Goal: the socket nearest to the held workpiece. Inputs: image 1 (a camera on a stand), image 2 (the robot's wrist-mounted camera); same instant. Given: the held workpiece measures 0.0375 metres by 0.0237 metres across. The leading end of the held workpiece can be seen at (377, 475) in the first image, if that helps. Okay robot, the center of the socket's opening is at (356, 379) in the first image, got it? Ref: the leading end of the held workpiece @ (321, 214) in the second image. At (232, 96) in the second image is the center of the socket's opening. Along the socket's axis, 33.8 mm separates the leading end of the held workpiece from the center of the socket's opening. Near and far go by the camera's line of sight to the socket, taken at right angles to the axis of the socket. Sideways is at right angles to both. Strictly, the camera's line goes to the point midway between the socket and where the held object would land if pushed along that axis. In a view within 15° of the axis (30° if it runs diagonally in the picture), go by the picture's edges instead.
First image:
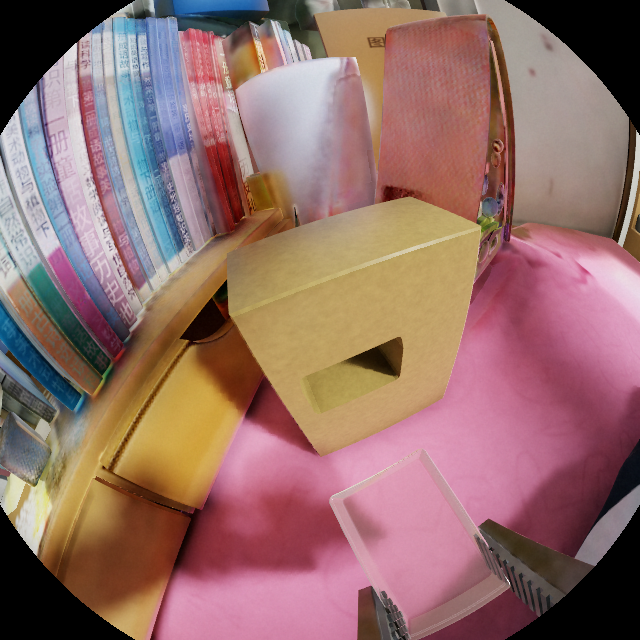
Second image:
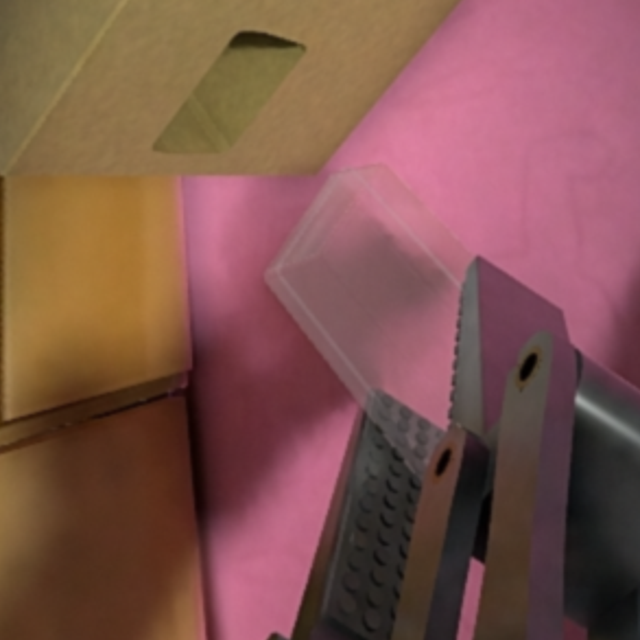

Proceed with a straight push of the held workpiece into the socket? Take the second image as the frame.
No. Tilt the held workpiece's rear end 4.2 degrees to the left, pivoting on its leading end. Turn it 6.4 degrees clockwise, as seen from its rear end. Move the held workpiece 17 mm nearer to the camera. Then push it straight in.
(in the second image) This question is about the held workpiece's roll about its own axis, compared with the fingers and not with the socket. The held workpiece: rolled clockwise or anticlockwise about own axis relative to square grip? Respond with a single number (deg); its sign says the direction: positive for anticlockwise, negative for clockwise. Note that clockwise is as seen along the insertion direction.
1.3
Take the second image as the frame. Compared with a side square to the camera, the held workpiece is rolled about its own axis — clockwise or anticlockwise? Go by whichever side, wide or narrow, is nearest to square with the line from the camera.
Anticlockwise
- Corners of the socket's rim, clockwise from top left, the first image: (296, 379), (403, 334), (401, 377), (314, 415)
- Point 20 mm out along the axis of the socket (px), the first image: (380, 421)
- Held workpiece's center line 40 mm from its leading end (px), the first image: (429, 563)
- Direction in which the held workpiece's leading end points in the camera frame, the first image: [-0.38, -0.60, 0.70]
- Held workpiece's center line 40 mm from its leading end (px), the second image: (427, 337)
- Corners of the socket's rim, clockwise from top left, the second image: (240, 27), (311, 44), (225, 155), (146, 153)
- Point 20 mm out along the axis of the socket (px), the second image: (272, 152)
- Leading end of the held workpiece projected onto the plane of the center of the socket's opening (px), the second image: (254, 122)
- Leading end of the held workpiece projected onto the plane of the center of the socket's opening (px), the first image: (343, 405)
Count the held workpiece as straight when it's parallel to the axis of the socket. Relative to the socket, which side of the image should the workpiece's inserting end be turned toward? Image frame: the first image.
Right
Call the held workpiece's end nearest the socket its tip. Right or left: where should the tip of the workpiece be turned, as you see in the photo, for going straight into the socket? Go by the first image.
right
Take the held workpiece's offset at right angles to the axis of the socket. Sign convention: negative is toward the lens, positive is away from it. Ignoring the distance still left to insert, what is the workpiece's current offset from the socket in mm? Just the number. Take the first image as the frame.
14
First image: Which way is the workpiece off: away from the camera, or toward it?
away
